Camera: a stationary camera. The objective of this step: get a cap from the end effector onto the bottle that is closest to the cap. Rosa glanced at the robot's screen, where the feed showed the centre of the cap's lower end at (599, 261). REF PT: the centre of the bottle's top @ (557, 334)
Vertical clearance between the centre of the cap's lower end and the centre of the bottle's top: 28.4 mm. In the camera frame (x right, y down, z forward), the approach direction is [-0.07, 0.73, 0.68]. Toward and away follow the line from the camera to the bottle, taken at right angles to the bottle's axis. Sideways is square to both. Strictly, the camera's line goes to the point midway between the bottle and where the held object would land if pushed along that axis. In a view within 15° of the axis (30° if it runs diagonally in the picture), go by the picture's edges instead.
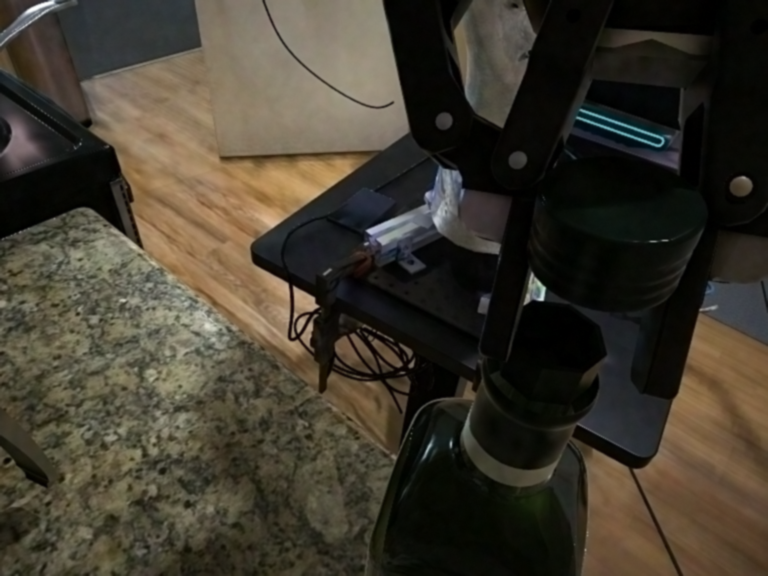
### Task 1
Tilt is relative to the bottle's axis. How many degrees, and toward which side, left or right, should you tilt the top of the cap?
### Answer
5 degrees, right
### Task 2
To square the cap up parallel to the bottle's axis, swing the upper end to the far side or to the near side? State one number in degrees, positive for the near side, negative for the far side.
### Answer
-3
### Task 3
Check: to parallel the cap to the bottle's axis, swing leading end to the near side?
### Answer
yes
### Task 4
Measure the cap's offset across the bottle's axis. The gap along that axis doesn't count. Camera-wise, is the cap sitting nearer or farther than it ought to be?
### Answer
nearer
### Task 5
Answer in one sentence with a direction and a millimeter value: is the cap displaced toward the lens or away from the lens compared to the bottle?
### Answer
It is displaced 3.7 mm toward the lens.
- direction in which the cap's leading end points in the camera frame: [0.04, 0.72, 0.69]
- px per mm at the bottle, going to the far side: 2.7
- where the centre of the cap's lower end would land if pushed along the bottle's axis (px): (561, 346)
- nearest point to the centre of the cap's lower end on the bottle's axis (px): (594, 249)
